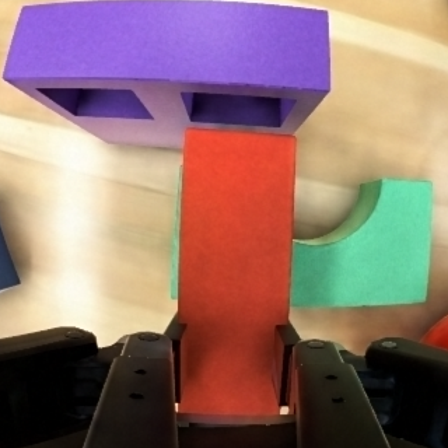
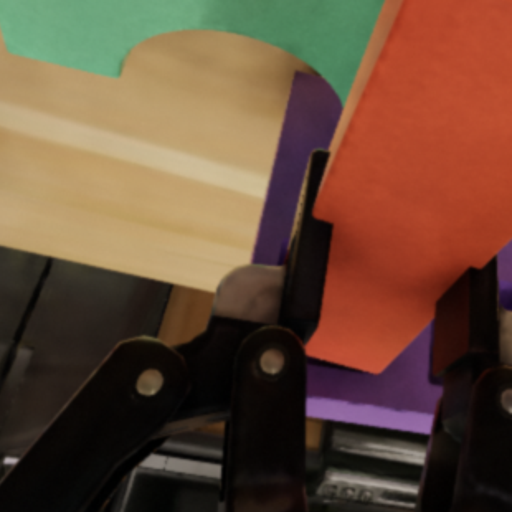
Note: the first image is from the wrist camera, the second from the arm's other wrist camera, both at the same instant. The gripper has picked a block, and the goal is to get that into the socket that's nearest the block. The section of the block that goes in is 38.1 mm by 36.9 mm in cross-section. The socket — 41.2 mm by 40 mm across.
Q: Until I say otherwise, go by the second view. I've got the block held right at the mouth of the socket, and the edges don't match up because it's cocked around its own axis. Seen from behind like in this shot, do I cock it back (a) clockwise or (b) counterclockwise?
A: b

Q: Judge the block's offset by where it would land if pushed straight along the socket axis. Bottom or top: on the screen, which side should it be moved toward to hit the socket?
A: top

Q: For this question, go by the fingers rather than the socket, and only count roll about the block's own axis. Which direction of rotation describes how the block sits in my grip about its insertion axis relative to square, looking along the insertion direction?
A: Clockwise
